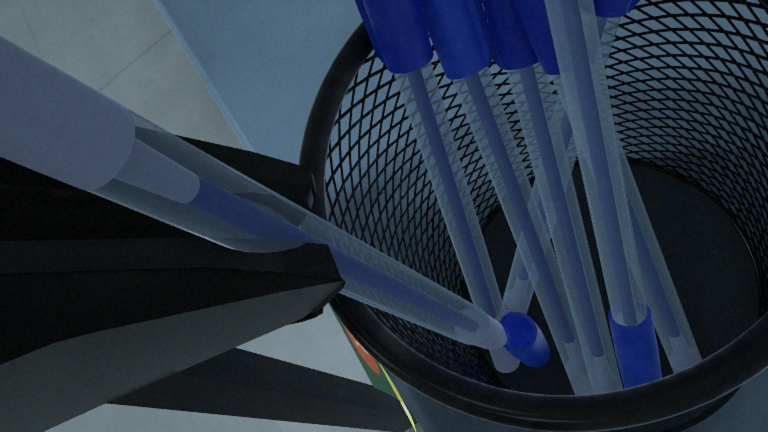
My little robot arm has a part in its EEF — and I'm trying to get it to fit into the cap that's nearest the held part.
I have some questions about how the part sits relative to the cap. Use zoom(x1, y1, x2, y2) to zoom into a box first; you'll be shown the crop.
zoom(450, 290, 550, 390)
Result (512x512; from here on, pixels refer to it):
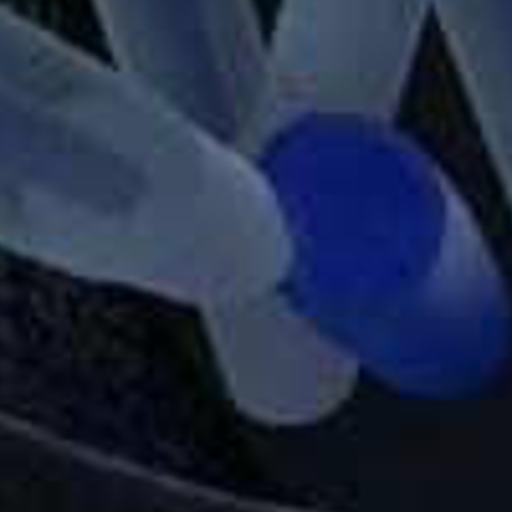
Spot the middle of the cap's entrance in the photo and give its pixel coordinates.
(341, 213)
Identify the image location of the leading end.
(294, 270)
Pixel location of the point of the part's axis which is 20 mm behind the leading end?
(151, 201)
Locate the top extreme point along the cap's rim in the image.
(335, 130)
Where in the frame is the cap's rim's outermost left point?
(258, 217)
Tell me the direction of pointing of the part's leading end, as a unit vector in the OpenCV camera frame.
[0.44, 0.30, 0.85]
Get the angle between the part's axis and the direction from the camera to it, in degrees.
18
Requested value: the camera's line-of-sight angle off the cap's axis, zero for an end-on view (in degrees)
12
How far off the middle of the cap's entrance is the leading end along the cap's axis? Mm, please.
Unclear from nearly end-on: probably 0 to 12 mm. A look from the side would help.
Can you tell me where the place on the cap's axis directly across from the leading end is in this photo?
(330, 201)
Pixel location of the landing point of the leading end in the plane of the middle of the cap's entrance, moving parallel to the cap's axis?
(306, 281)
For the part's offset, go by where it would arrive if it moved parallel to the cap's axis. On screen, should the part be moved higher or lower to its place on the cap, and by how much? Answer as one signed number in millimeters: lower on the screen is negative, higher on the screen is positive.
+3 mm
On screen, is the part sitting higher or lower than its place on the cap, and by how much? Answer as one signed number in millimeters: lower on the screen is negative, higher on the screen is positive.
-3 mm
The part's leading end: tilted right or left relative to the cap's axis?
right
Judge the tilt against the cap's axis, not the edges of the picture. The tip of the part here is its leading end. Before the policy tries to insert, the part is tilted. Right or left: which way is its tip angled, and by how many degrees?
Right, 7 degrees
